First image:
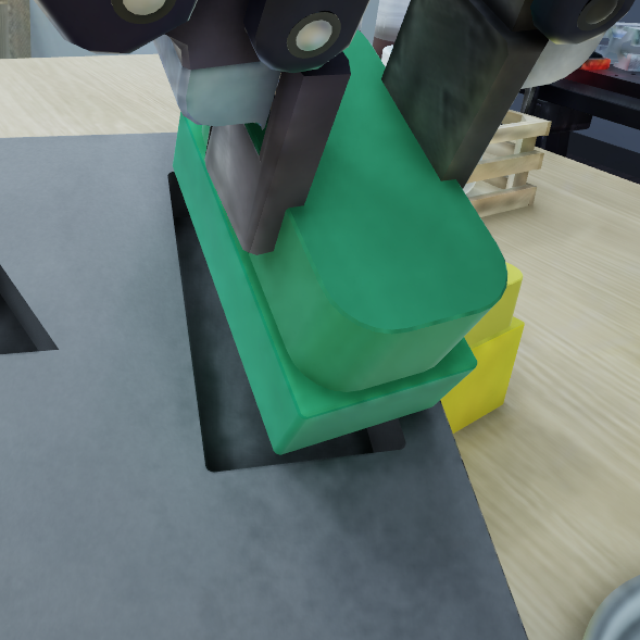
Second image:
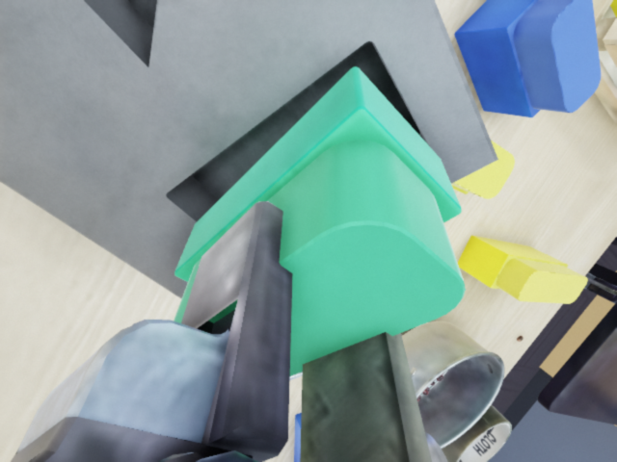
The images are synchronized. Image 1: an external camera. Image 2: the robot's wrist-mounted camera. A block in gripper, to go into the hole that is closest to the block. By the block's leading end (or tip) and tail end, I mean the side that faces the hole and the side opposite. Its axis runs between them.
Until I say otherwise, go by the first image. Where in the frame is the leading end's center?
[292, 273]

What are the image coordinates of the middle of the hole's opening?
[271, 291]

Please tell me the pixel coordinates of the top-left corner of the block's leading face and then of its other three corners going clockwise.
[171, 162], [304, 140], [437, 406], [275, 456]

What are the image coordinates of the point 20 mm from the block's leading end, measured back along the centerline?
[318, 215]

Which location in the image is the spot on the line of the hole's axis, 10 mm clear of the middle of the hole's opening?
[279, 262]

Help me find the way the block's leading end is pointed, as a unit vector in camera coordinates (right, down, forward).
[-0.15, 0.60, 0.79]

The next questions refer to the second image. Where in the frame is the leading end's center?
[304, 197]

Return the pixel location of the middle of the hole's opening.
[295, 179]

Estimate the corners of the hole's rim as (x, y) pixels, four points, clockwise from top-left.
[164, 195], [371, 38], [437, 161], [248, 265]

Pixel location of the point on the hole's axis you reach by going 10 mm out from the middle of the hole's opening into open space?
[294, 200]

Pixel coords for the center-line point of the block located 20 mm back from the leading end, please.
[299, 253]

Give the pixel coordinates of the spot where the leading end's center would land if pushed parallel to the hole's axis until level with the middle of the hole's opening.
[304, 186]

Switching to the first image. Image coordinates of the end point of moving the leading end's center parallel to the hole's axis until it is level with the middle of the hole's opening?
[287, 288]

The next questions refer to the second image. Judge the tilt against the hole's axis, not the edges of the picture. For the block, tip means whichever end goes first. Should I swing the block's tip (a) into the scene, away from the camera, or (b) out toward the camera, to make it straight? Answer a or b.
a

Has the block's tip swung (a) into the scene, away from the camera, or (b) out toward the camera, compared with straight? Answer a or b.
b

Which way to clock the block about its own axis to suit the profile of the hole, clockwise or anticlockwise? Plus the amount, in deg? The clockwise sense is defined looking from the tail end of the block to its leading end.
clockwise, 10.4 degrees

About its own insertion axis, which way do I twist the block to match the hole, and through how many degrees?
Clockwise, through 10.4 degrees.

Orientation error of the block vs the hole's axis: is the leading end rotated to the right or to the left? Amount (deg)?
right, 2.4 degrees

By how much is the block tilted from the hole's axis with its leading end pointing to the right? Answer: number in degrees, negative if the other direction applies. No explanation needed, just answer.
2.4

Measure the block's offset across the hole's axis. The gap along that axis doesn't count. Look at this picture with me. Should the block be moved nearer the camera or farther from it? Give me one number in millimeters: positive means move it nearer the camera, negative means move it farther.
+2 mm

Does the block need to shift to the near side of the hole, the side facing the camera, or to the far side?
near

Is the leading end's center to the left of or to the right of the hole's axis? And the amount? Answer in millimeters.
right, 3 mm

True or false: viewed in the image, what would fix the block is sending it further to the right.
False
